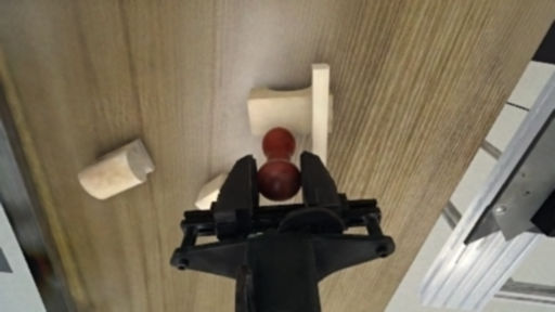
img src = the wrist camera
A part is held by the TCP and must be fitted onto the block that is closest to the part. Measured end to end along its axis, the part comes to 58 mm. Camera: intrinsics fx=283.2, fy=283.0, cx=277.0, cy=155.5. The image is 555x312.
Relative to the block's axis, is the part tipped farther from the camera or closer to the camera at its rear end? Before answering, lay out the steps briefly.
Leading end at [278, 140]
50 mm back along its center line: [278, 183]
If it were straight, that would be at [277, 178]
The difference has a component of 4.8 px farther from the camera
At about 1.39 px/mm, that's 4.8 / 1.39 = 3.5 mm
Its rear end leans asin(3.5 / 50) = 4° that way, so its leading end points closer to the camera
Answer: farther
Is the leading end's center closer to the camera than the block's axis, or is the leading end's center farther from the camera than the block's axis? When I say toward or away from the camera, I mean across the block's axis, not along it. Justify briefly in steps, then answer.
Leading end at [278, 140], block at [279, 117]
Gap along the axis ≈ 4.6 mm
Pushed straight on, it lands at [279, 137]
Its miss has a component of 19.8 px farther from the camera
Scale that way ≈ 1.24 px/mm
Offset = 19.8 / 1.24 = 16.0 mm
Answer: farther
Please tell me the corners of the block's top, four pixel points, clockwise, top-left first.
[246, 99], [310, 95], [311, 134], [251, 137]
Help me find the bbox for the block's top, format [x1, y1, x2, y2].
[246, 95, 311, 137]
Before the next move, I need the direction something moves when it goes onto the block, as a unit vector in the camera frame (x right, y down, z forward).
[0.02, -0.50, 0.87]
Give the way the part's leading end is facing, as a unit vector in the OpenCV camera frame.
[0.01, -0.56, 0.83]
